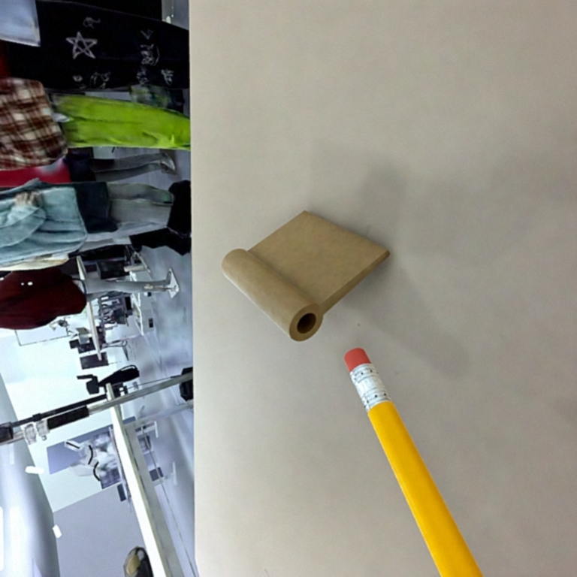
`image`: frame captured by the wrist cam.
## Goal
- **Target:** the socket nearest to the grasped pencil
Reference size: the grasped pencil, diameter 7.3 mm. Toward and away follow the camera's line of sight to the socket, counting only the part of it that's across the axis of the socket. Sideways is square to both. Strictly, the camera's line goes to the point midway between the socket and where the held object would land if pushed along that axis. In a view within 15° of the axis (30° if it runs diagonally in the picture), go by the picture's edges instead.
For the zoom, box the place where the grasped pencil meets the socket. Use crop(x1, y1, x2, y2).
crop(220, 220, 480, 480)
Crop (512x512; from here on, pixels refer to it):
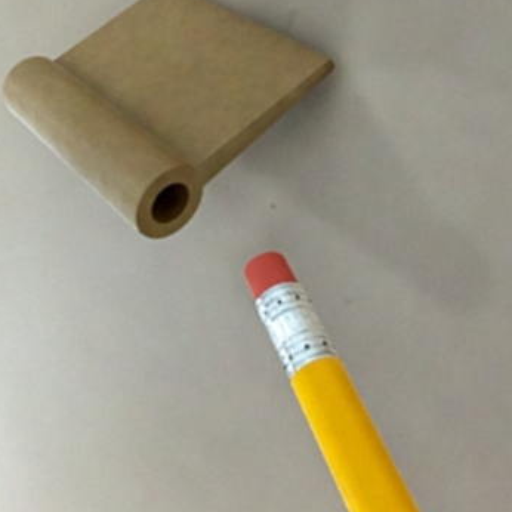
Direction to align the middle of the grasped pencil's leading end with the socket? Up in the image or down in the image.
Down
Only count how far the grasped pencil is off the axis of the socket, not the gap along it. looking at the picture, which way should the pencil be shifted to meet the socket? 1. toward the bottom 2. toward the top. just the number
1
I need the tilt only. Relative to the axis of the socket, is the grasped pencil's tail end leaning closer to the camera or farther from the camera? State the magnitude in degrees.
4° closer
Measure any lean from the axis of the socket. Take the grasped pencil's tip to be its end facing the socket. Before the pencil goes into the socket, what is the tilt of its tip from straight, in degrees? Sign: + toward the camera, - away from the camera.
-4°
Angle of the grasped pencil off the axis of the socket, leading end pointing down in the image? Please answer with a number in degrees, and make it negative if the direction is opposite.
-21
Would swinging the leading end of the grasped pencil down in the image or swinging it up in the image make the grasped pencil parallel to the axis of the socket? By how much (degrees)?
21° down
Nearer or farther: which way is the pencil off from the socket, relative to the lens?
Nearer
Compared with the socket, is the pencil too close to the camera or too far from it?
Too close
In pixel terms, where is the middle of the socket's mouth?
(170, 203)
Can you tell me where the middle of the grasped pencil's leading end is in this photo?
(263, 264)
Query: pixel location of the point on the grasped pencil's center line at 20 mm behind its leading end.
(321, 383)
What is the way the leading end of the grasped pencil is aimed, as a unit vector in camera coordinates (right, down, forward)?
[-0.25, -0.65, 0.72]
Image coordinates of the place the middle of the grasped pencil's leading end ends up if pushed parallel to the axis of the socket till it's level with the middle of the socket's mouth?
(154, 174)
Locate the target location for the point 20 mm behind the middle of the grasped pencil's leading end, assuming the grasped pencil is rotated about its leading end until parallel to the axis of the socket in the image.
(367, 349)
